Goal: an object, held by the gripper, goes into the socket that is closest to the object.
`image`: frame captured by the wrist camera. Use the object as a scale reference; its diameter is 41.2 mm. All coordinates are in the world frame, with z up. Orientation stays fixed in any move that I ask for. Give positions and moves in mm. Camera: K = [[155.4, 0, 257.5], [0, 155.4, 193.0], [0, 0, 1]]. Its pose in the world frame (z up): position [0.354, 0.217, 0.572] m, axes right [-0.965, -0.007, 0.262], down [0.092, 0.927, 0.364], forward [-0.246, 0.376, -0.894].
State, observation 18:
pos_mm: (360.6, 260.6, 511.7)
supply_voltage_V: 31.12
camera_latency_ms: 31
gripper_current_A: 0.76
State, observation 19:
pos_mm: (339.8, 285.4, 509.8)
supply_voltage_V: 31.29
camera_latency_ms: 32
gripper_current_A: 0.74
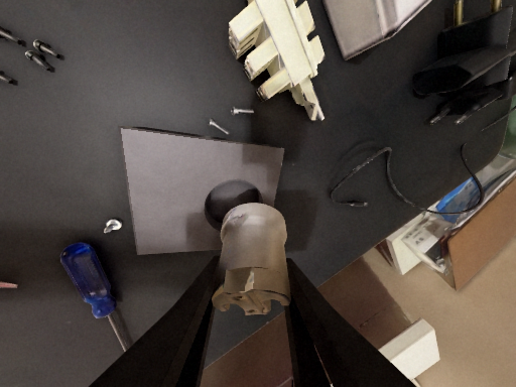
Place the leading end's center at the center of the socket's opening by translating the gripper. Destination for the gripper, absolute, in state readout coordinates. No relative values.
(350.2, 278.0, 497.0)

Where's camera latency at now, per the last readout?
32 ms

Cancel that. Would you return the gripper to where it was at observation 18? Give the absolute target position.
(360.6, 260.6, 511.7)
